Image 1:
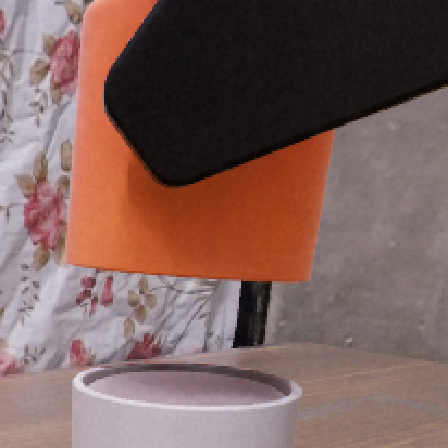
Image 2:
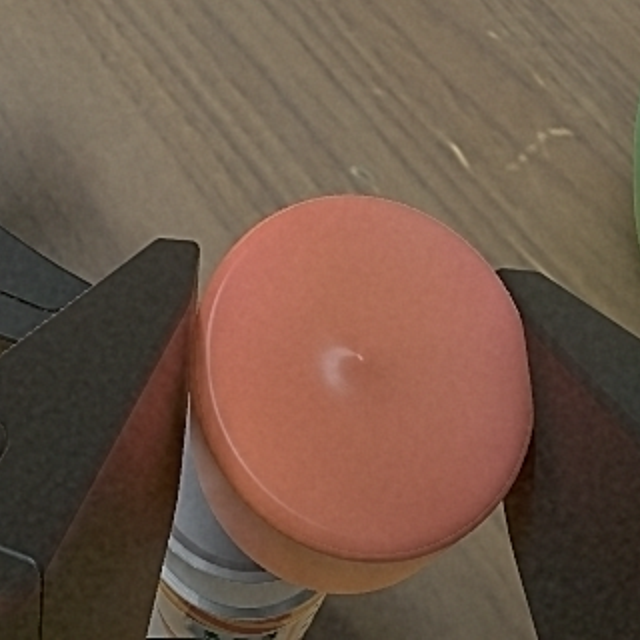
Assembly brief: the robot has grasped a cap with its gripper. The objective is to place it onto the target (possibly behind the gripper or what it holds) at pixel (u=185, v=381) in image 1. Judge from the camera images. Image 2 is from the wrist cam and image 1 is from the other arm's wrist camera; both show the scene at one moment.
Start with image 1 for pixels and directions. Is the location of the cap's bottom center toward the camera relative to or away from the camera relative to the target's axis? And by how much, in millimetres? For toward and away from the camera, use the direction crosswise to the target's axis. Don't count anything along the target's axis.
away, 7.7 mm

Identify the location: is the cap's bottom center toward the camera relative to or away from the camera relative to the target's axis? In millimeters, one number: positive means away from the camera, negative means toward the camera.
+7.7

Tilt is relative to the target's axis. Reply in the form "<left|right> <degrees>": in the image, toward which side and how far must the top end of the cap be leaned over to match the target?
left 3

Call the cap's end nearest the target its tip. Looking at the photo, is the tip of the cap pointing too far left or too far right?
It's pointing too far left.
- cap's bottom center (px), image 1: x=184, y=271
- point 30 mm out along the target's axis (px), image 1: x=210, y=66
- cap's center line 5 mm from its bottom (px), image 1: x=190, y=224
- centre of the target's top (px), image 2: x=248, y=443
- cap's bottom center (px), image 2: x=333, y=423
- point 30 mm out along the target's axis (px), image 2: x=259, y=355
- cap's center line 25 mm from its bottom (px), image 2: x=363, y=357
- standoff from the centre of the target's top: 11.0 mm
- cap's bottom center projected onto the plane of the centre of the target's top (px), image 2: x=324, y=451
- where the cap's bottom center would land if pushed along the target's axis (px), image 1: x=177, y=368

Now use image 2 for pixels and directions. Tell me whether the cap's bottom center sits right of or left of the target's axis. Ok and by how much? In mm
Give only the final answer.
right, 7.7 mm

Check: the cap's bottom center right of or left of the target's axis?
right
